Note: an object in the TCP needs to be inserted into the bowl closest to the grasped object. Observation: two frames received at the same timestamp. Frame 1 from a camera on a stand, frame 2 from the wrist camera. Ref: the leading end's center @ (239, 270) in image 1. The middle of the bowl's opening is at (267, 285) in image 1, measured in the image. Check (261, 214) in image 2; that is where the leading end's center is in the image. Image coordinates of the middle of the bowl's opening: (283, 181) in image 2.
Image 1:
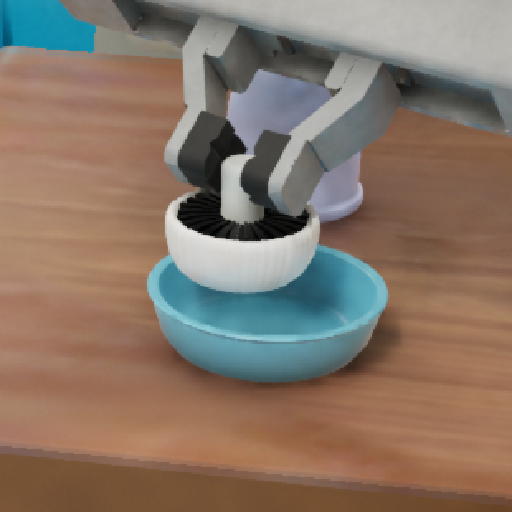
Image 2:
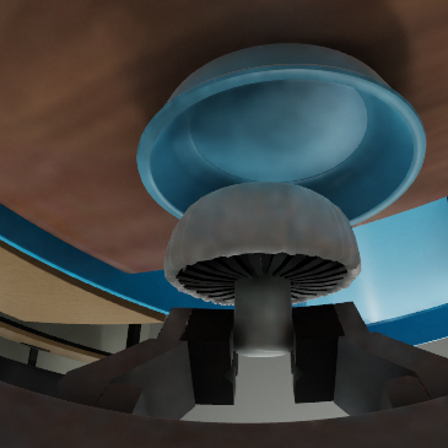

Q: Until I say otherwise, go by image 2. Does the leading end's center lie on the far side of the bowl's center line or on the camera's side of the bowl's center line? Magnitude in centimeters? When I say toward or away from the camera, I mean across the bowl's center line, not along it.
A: 0.7 cm to the far side
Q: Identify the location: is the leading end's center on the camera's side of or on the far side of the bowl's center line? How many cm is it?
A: 0.7 cm to the far side
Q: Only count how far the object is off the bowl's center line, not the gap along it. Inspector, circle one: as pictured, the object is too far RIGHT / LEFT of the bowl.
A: Left
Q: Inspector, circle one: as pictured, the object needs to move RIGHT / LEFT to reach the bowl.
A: Right
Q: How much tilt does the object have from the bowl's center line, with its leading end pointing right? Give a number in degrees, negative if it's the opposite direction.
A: 0
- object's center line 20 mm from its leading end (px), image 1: (242, 209)
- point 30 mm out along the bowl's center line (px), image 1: (272, 193)
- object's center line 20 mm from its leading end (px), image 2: (262, 289)
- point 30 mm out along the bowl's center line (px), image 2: (290, 299)
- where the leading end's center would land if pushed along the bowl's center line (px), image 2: (261, 196)
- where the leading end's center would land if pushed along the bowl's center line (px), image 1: (238, 287)
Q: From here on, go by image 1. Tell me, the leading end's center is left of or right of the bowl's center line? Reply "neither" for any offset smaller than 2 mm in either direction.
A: left
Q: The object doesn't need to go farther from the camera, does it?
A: Yes, it does.
